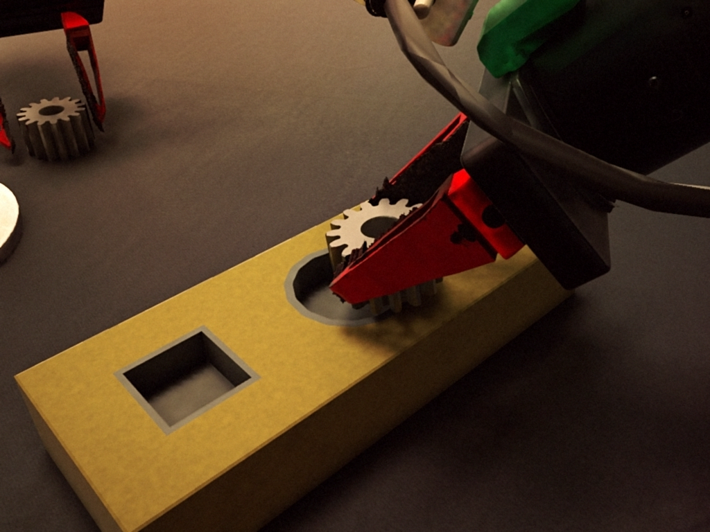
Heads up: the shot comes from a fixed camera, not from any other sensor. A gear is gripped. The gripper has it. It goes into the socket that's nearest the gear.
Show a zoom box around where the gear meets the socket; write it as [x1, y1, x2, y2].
[210, 160, 560, 510]
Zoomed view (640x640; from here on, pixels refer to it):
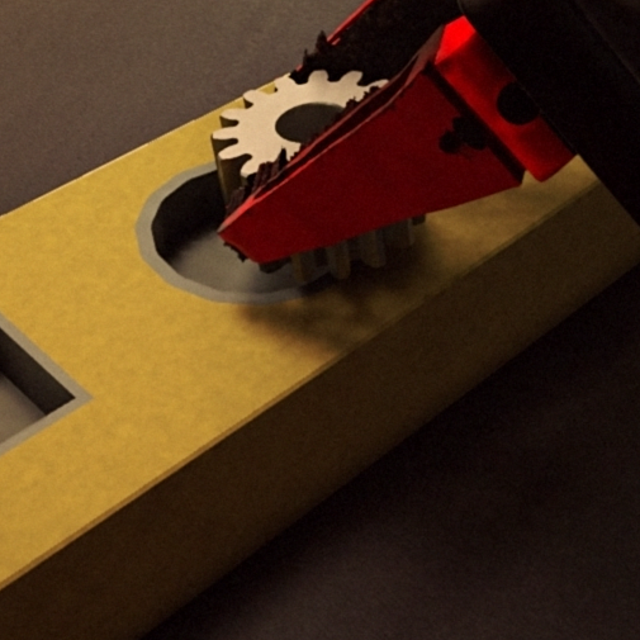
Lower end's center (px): (327, 219)
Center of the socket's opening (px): (254, 225)
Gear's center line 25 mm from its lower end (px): (312, 122)
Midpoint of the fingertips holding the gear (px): (286, 175)
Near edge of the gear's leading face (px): (329, 282)
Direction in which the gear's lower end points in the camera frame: [0.16, 0.81, 0.57]
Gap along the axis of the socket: 3.4 mm
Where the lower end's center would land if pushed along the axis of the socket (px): (327, 232)

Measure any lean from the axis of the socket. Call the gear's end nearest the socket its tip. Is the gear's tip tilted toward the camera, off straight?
Yes.

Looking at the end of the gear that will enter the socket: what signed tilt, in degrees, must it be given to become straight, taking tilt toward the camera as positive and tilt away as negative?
-2°

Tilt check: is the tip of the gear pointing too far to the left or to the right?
right

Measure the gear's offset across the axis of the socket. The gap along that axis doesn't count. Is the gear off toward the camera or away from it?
toward

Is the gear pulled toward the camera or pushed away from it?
pulled
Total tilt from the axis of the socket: 9 deg
